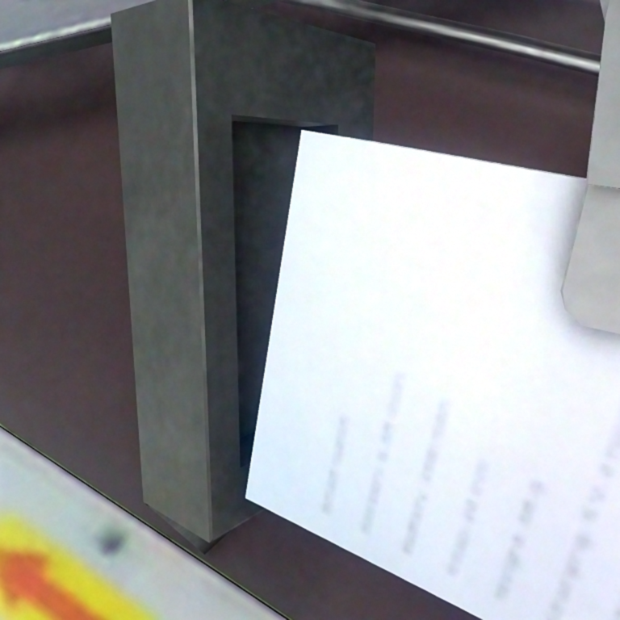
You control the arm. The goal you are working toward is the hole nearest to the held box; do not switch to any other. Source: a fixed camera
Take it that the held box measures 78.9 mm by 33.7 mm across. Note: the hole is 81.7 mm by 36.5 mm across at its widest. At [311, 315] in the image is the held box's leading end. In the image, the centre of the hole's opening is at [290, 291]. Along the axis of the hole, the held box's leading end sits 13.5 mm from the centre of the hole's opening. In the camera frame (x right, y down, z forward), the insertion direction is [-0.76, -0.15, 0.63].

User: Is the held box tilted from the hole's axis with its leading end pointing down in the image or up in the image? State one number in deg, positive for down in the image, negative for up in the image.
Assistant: -6
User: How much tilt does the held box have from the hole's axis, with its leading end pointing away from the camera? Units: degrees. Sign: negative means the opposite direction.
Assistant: -14
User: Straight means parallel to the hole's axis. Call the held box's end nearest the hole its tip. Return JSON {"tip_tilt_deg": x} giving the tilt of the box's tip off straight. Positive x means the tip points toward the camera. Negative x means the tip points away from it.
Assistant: {"tip_tilt_deg": 14}
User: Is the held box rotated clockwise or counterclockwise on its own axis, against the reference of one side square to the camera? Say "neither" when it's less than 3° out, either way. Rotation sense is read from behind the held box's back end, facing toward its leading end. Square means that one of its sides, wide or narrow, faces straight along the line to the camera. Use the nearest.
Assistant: counterclockwise
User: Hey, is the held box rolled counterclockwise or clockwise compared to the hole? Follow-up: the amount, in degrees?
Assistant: clockwise, 2°
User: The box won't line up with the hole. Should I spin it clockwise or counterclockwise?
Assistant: Spin it 2° counterclockwise.
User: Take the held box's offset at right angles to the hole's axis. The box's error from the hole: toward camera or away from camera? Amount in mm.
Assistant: Toward camera, 6.8 mm.
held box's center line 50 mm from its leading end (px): [537, 390]
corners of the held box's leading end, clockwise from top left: [301, 129], [374, 141], [317, 441], [245, 497]
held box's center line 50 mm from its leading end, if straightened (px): [531, 362]
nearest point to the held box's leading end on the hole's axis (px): [332, 299]
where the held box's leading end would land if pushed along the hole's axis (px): [268, 306]
